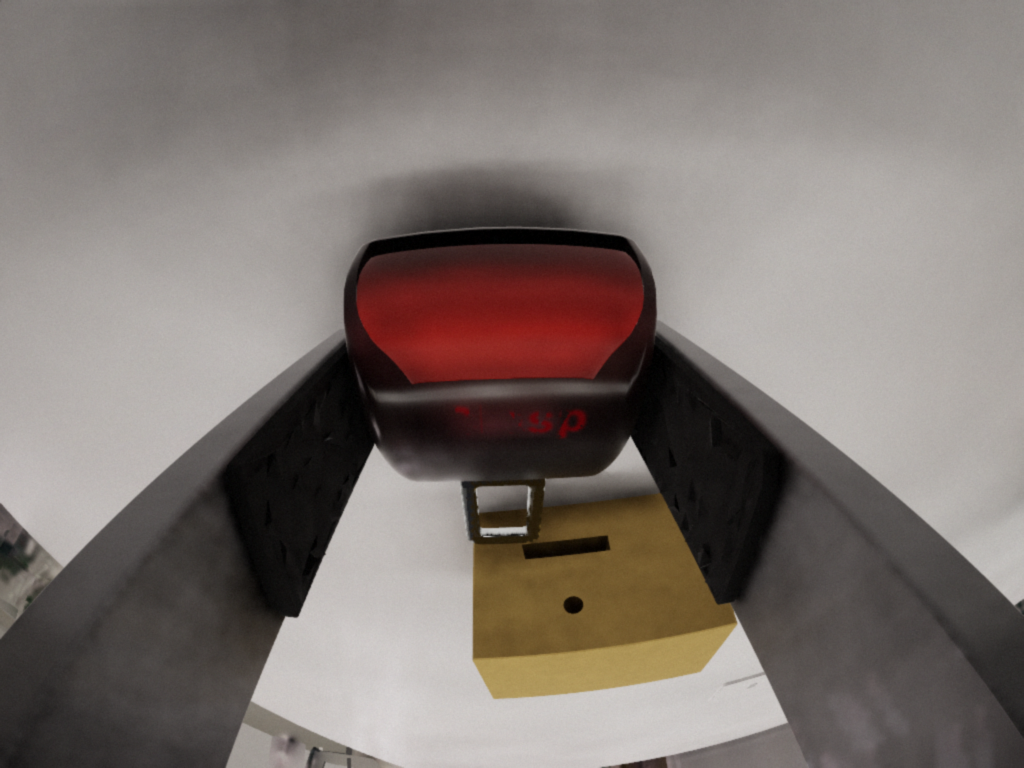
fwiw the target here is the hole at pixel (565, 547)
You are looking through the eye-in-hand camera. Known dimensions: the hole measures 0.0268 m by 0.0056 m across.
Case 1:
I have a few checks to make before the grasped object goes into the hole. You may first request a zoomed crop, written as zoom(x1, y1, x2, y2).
zoom(260, 230, 630, 600)
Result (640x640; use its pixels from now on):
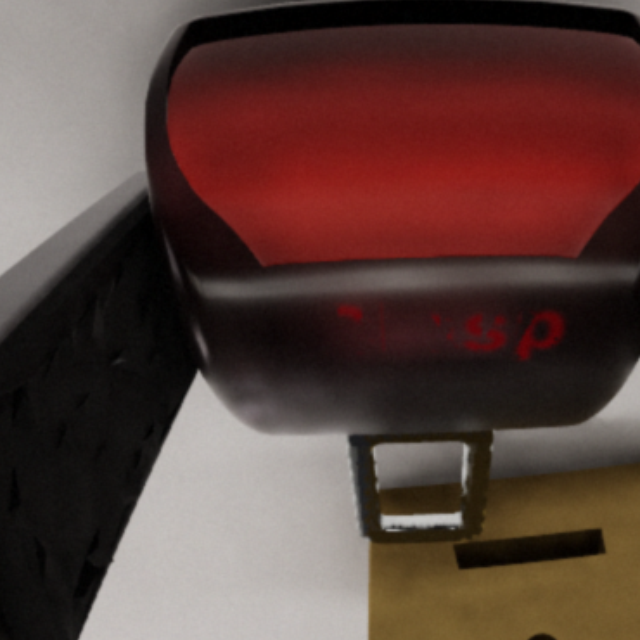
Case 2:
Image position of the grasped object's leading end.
[421, 536]
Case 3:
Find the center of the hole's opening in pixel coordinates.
[529, 549]
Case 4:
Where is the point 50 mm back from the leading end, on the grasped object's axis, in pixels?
[417, 325]
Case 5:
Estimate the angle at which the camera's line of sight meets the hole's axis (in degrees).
32.1 degrees
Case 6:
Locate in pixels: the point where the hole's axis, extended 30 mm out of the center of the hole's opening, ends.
[527, 443]
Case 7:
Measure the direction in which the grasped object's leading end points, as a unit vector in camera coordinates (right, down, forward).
[-0.01, 0.75, 0.66]
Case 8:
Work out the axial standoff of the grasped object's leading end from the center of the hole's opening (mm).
10.7 mm
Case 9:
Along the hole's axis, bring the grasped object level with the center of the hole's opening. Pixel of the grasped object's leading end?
[427, 569]
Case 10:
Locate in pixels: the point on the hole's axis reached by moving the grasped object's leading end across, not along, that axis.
[528, 515]
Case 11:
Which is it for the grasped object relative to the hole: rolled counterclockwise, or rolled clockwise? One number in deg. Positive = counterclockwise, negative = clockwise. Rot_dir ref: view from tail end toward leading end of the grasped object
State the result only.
0.2
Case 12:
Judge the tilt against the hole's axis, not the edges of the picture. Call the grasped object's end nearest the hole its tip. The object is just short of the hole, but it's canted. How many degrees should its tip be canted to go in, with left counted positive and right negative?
-5.4°
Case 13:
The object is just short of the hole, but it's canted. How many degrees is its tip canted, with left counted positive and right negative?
+5.4°
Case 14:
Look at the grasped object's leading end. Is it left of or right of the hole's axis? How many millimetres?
Left, 18.1 mm
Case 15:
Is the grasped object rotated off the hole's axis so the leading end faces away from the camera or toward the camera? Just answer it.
Away
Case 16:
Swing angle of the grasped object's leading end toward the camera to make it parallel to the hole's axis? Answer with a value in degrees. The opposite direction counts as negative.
3.8
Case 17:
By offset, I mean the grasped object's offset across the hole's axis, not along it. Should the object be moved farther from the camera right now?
Yes
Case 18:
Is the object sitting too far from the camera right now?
No
